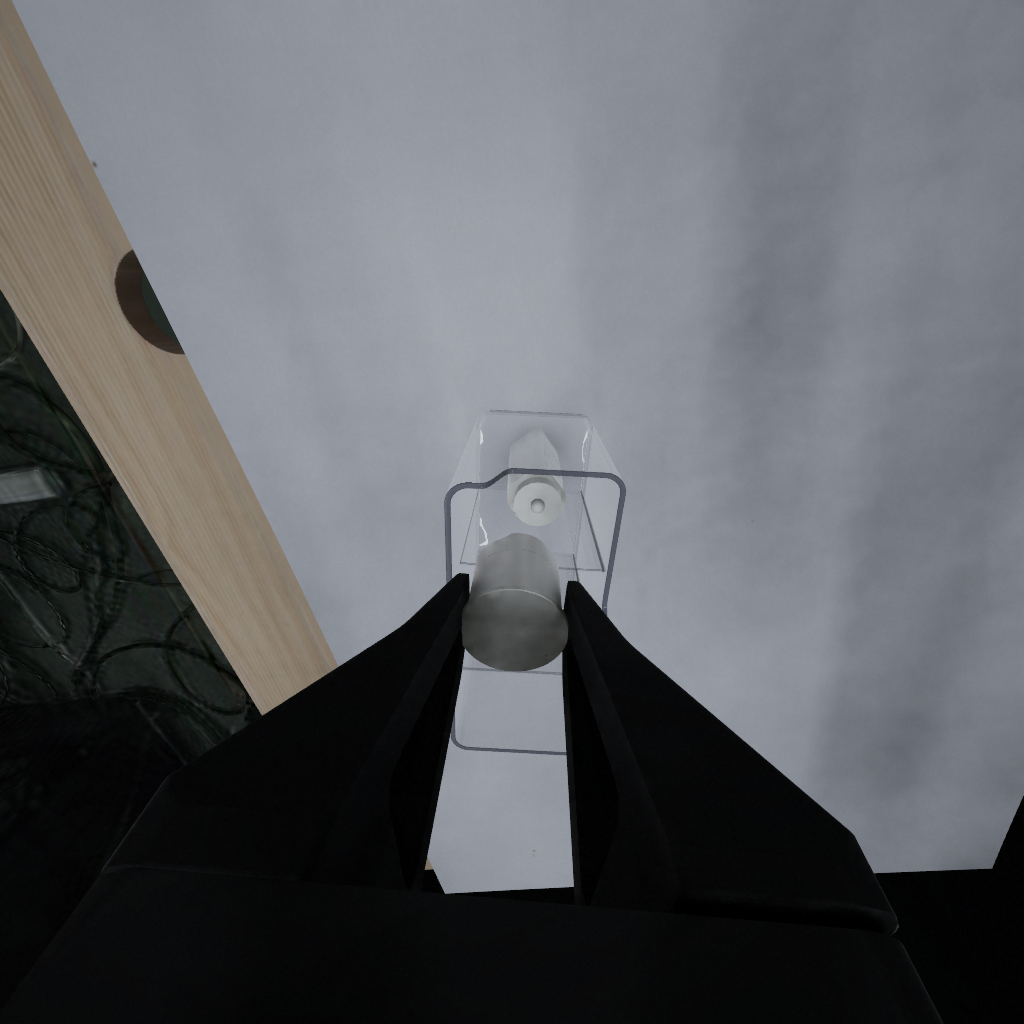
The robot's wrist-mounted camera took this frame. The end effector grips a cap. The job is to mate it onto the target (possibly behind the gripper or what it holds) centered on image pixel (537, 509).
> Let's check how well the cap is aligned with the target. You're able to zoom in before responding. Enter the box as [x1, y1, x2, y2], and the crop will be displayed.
[430, 430, 650, 650]
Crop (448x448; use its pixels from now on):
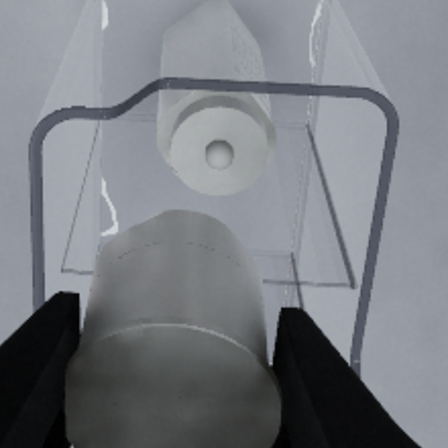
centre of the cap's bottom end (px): [177, 281]
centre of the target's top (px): [219, 161]
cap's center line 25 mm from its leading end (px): [169, 406]
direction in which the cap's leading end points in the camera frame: [0.05, -0.49, 0.87]
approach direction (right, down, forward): [0.03, -0.44, 0.90]
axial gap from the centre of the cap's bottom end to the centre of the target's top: 46.2 mm
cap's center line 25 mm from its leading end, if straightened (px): [173, 398]
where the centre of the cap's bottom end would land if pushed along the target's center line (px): [182, 145]

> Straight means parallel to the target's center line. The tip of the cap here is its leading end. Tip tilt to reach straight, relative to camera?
2.9° away from the camera.

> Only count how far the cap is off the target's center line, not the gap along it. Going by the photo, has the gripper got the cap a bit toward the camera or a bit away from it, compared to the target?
A bit toward the camera, 3.4 mm.

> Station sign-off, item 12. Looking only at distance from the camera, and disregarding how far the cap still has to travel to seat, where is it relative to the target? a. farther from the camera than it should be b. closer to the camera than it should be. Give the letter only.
b

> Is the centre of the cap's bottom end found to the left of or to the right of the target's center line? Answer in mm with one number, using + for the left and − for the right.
6.9
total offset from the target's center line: 7.7 mm
